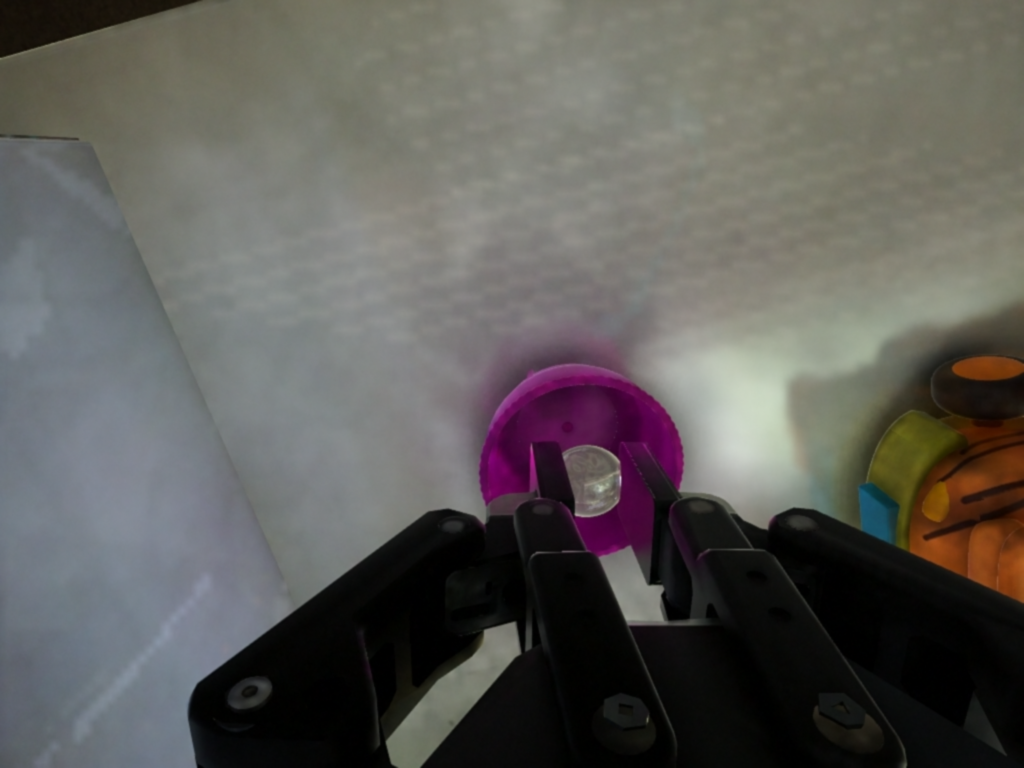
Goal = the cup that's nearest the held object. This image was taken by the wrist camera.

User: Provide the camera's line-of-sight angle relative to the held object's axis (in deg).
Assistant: 26.7

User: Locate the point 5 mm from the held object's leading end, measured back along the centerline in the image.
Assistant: [588, 485]

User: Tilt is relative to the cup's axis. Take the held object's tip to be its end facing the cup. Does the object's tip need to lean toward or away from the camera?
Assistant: It needs to lean toward the camera.

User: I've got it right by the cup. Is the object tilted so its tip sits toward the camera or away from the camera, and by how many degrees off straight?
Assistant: Tip away from the camera, 3.6°

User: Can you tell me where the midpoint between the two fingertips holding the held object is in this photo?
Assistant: [586, 475]

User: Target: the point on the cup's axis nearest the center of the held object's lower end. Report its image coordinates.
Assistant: [584, 479]

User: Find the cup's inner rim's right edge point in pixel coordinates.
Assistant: [674, 444]

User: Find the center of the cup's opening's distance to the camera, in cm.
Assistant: 18.0 cm

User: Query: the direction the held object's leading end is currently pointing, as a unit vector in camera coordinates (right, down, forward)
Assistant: [-0.04, -0.28, 0.96]

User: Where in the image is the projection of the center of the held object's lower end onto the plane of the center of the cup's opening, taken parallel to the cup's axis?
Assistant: [583, 472]

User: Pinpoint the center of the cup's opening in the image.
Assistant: [582, 473]

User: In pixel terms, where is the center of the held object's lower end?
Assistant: [585, 477]

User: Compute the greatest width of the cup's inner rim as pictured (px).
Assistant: 190

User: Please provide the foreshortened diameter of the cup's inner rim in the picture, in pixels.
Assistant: 166
